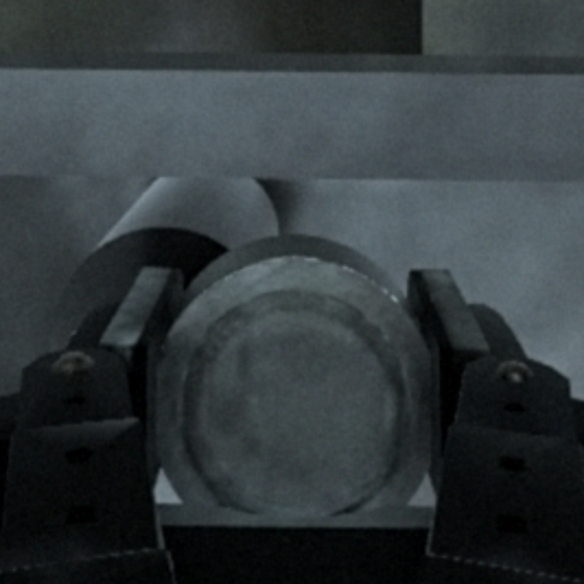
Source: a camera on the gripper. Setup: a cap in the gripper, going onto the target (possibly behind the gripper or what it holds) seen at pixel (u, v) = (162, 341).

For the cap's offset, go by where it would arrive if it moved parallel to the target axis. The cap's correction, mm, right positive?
-22 mm
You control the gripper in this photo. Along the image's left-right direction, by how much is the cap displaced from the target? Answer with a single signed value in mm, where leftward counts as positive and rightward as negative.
-22 mm
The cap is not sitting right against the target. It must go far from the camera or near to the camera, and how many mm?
Far from the camera, by 9 mm.
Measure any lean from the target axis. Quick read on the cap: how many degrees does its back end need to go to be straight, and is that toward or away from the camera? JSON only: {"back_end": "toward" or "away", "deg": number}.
{"back_end": "toward", "deg": 3}
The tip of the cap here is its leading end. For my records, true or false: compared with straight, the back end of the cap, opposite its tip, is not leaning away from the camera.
False
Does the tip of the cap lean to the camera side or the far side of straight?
It leans to the camera side, by 3°.
